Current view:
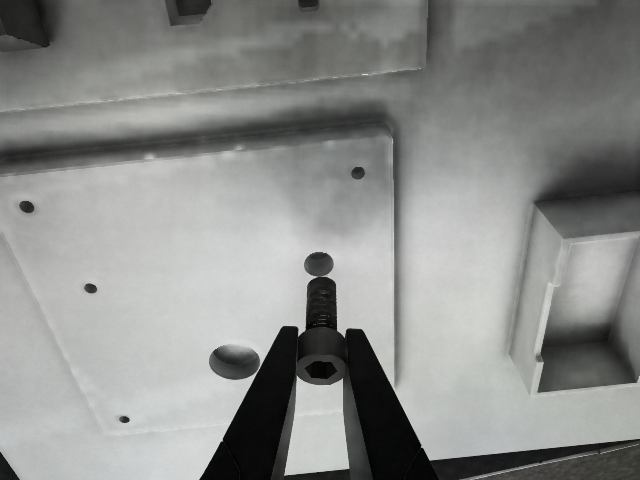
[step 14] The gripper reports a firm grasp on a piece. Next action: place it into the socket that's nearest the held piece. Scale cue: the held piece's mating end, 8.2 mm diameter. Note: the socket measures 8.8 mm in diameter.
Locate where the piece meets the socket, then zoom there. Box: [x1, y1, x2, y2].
[220, 210, 400, 390]
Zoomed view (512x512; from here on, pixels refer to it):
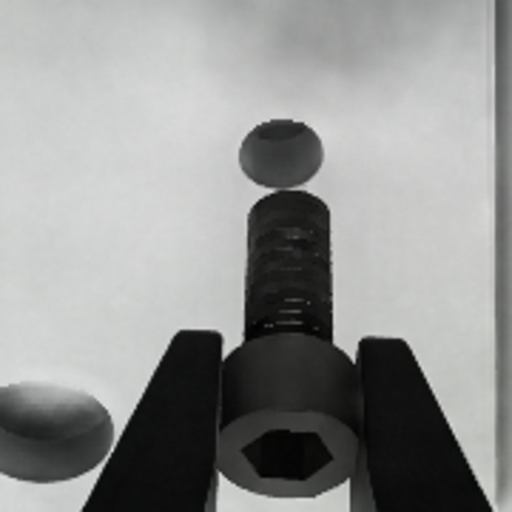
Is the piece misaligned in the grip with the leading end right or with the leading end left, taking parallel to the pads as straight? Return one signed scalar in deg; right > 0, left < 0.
0
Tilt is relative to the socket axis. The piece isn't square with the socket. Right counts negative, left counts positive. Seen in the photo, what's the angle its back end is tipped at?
4°
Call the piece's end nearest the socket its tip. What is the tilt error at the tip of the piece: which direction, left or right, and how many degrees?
Right, 4°
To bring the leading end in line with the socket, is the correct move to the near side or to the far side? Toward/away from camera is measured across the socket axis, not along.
far side
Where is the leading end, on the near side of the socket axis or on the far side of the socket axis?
near side
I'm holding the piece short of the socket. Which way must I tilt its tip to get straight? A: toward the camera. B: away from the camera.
B
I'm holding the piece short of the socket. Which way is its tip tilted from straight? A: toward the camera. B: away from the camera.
A
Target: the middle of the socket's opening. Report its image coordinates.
(281, 155)
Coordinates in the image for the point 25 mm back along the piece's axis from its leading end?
(287, 422)
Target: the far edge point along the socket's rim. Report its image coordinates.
(284, 188)
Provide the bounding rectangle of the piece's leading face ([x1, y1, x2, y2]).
[247, 186, 330, 245]
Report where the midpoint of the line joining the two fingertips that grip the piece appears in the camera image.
(275, 366)
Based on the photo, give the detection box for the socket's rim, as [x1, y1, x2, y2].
[239, 121, 323, 188]
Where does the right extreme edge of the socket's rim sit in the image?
(323, 151)
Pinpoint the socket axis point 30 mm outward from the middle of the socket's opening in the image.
(300, 352)
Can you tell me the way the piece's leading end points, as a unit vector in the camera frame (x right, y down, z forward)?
[0.01, -0.64, 0.77]
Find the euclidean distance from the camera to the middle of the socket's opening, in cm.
15.8 cm
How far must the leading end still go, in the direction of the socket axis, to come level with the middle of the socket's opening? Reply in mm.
12.9 mm
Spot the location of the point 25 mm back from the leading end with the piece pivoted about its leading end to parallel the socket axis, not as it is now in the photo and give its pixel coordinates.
(306, 400)
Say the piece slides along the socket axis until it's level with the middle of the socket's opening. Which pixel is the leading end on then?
(281, 140)
